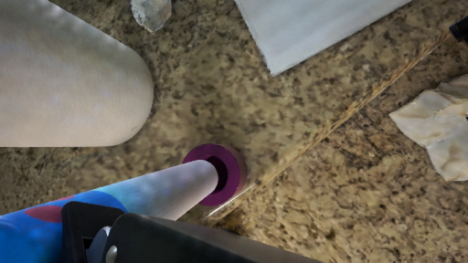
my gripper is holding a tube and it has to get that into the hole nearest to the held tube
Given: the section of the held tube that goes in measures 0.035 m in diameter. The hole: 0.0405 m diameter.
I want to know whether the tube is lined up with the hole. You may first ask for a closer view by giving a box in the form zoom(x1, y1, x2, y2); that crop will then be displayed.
zoom(120, 130, 240, 250)
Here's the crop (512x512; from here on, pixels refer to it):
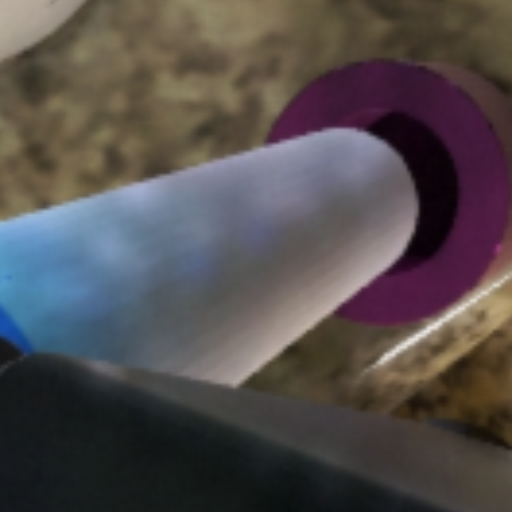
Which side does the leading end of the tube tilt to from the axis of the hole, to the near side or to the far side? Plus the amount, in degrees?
2° to the far side
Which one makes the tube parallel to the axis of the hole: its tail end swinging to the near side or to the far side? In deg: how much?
2° to the far side
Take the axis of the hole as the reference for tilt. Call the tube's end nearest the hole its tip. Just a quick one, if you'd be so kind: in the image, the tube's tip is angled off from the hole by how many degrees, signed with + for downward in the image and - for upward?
-4°
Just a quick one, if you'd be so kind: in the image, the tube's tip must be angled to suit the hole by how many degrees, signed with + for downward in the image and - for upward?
+4°
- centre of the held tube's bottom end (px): [344, 203]
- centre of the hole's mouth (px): [380, 192]
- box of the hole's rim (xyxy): [302, 109, 459, 275]
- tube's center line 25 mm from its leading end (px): [313, 221]
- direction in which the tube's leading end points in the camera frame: [0.16, 0.00, 0.99]
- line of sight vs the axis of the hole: 18°
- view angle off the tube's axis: 17°
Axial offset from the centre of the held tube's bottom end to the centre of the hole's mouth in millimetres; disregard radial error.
Hard to tell at this size: about 14 to 48 mm. A closer look would help.
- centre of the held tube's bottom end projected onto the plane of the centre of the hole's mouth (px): [378, 194]
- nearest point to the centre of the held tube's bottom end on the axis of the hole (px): [346, 201]
